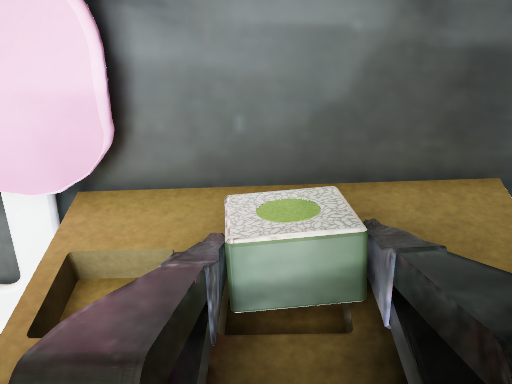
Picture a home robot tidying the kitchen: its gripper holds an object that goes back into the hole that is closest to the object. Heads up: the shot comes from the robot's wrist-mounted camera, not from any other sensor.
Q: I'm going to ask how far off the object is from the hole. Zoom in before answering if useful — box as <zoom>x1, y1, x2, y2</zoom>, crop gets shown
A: <zoom>90, 74, 400, 384</zoom>
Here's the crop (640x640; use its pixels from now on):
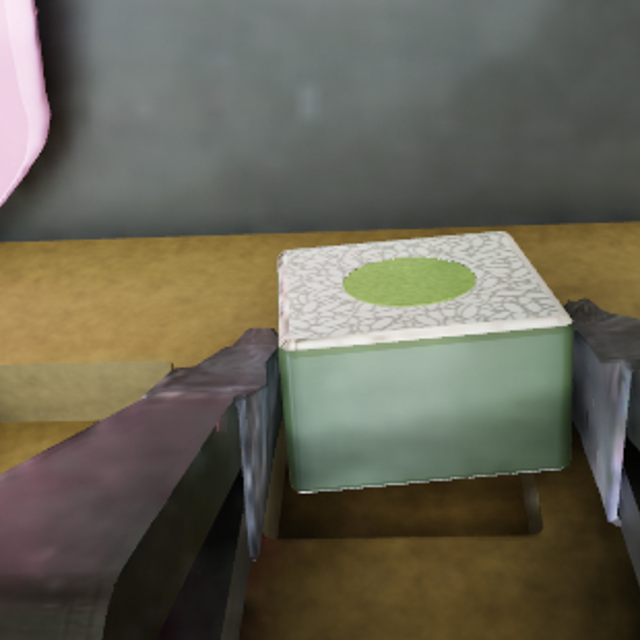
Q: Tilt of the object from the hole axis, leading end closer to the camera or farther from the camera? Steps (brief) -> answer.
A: Leading end at (414, 410)
20 mm back along its center line: (410, 288)
If it were straight, that would be at (411, 304)
The difference has a component of 17.8 px farther from the camera
At about 4.42 px/mm, that's 17.8 / 4.42 = 4.0 mm
Its rear end leans asin(4.0 / 20) = 12° that way, so its leading end points closer to the camera
Answer: closer
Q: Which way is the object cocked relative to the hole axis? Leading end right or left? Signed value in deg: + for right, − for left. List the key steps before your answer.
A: Leading end at (414, 410)
20 mm back along its center line: (410, 288)
If it were straight, that would be at (411, 304)
The difference has a component of 0.2 px left
At about 7.2 px/mm, that's 0.2 / 7.2 = 0.0 mm
Its rear end leans asin(0.0 / 20) = 0° that way
Answer: 0
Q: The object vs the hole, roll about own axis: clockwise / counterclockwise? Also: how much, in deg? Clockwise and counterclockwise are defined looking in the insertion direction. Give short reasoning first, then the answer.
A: Across its leading end, its midline runs from (287, 421) to (539, 399)
Matched to the hole, that would run from (287, 413) to (542, 407)
So it's rolled about 7° counterclockwise
Answer: 7 deg counterclockwise
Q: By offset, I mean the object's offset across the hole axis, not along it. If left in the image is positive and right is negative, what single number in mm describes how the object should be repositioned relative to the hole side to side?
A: +2.4 mm
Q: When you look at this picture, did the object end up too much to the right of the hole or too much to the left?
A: right
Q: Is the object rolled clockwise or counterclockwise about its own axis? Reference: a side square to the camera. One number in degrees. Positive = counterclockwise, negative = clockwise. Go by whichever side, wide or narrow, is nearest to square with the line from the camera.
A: 7
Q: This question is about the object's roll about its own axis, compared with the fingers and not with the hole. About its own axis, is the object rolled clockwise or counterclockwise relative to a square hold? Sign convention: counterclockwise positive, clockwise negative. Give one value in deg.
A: 5
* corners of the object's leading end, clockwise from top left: (283, 360), (512, 340), (573, 471), (291, 497)
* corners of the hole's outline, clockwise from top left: (282, 357), (515, 351), (544, 535), (261, 539)
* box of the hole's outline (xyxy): [261, 351, 544, 539]
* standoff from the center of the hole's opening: 5.5 mm
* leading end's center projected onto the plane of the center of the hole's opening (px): (415, 436)
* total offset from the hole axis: 2.4 mm
